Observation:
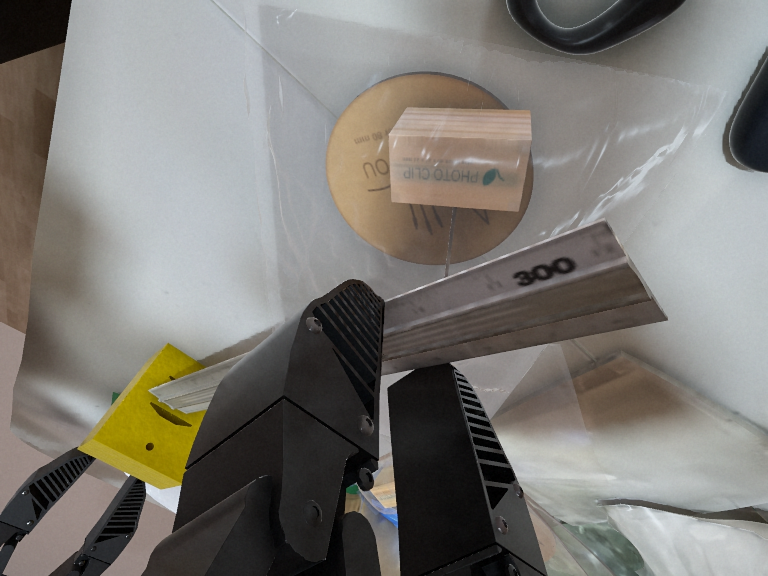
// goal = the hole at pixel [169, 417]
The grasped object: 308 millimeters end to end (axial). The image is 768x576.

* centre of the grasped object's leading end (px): (167, 403)
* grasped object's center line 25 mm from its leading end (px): (178, 400)
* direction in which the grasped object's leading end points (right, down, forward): [-0.68, 0.28, 0.68]
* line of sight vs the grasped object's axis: 16°
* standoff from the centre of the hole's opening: 2.1 mm
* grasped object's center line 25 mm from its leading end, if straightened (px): (179, 395)
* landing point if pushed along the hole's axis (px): (165, 403)
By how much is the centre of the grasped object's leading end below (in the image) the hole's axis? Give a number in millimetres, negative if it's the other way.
-9.7
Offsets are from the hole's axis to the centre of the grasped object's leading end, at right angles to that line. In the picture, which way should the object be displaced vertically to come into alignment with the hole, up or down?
Down
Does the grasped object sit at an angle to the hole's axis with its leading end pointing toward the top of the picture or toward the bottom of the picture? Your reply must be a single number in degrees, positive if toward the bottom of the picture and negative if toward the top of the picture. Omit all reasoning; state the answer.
-5
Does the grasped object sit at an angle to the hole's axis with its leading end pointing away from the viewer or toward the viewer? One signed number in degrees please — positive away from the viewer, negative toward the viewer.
5
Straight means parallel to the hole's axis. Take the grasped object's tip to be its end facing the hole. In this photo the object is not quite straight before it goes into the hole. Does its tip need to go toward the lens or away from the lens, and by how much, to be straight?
Toward the lens, 5°
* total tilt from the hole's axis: 7°
